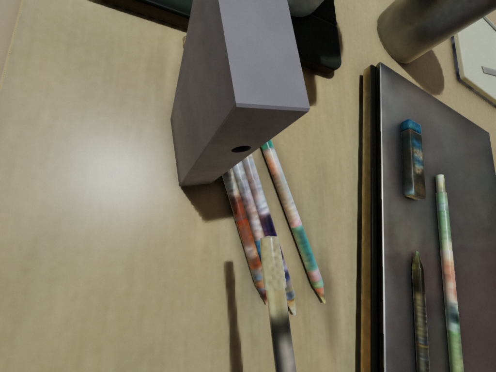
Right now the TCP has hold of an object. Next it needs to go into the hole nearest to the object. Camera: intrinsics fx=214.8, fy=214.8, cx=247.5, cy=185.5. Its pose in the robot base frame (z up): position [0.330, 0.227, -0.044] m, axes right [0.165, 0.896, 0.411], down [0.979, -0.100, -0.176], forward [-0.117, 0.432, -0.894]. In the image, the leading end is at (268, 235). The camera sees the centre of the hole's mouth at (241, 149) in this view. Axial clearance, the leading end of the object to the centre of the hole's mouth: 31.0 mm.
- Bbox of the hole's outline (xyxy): [231, 145, 251, 152]
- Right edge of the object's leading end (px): (277, 234)
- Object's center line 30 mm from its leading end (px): (282, 342)
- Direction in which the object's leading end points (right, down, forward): [-0.11, -0.97, 0.21]
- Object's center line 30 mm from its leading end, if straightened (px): (286, 336)
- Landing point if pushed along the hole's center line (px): (252, 141)
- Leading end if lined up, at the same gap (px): (255, 235)

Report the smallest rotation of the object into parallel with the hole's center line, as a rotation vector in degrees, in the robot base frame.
[0, 4, 5]

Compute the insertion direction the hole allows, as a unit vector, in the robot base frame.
[-1.00, 0.00, 0.00]

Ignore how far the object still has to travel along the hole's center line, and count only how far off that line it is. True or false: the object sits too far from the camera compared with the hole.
False

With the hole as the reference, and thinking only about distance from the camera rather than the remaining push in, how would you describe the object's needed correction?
Further from the camera

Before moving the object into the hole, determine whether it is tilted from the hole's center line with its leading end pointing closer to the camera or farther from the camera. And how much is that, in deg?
Farther, 5°

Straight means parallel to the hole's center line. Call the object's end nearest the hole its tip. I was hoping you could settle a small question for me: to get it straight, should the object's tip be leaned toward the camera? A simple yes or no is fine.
Yes

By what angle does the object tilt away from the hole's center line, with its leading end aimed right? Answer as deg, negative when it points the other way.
+3

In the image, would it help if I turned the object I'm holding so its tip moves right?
No

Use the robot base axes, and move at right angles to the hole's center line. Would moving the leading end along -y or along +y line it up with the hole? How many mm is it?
-y, 0.9 mm
